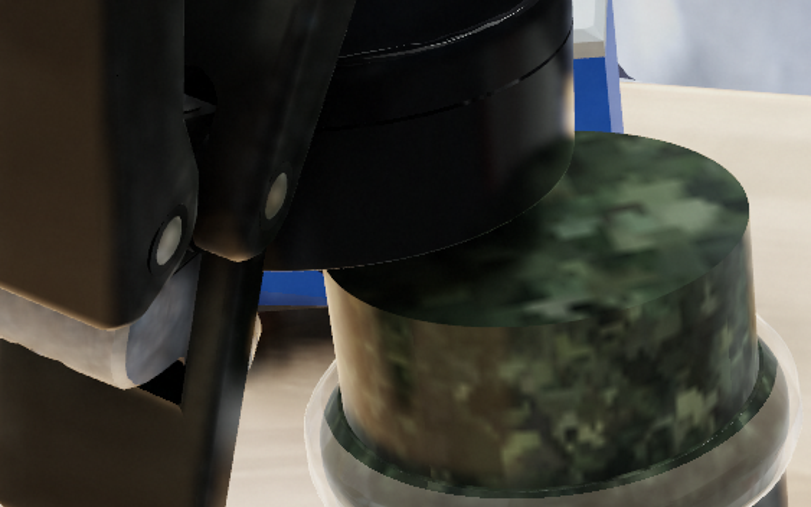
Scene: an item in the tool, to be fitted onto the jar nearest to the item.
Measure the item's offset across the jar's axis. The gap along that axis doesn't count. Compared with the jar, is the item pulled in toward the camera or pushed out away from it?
Pushed out
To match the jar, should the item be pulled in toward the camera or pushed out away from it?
Pulled in
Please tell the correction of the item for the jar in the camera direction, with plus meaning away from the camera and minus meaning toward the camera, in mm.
-5.9 mm
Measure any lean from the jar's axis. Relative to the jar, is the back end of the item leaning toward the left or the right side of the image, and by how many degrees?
Toward the right side, 4 degrees
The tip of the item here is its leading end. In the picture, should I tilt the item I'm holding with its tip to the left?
No
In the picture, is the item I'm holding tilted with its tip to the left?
Yes
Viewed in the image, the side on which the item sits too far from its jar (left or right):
Left
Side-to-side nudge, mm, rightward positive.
20.0 mm
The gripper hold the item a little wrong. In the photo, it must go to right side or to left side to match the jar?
Right side
